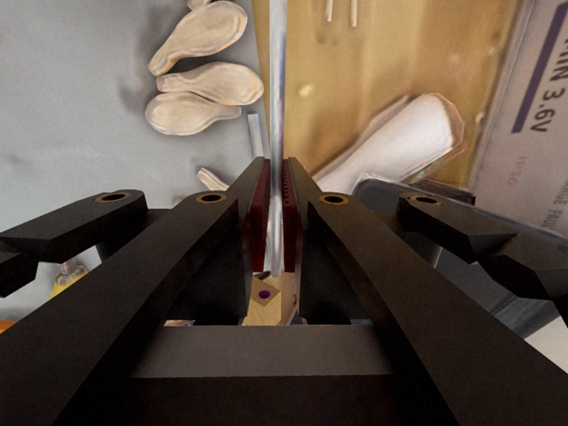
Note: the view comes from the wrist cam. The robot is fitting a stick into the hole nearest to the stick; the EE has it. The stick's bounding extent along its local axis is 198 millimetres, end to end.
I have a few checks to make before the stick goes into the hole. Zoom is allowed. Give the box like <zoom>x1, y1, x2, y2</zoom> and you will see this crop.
<zoom>230, 220, 330, 320</zoom>
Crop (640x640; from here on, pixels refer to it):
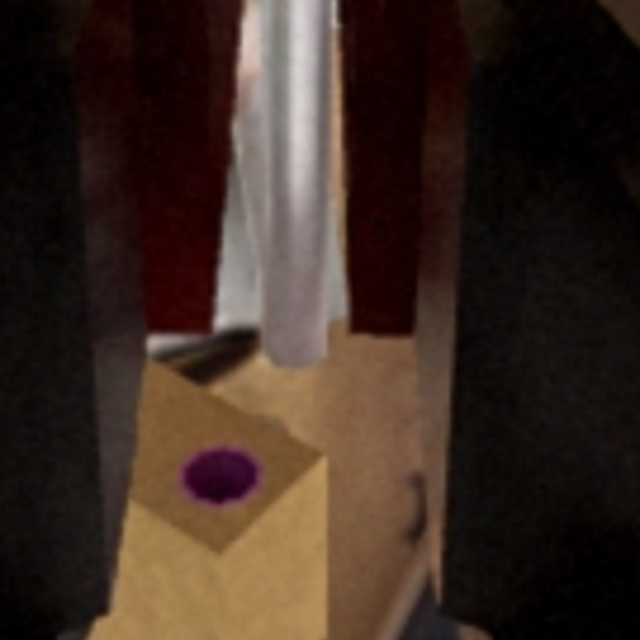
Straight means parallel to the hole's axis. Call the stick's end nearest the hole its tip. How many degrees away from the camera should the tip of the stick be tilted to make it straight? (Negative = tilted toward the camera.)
-3°
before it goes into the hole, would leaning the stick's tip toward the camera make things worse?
no
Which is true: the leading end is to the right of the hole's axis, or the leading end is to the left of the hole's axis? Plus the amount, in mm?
Right, 8.3 mm
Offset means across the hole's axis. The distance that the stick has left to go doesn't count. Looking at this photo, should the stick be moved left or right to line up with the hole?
It should be moved left.
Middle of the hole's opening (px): [220, 475]
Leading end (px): [294, 348]
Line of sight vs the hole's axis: 46°
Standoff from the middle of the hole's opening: 17.6 mm
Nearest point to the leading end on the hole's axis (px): [216, 349]
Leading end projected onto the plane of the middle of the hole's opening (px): [295, 473]
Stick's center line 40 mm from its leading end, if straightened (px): [292, 13]
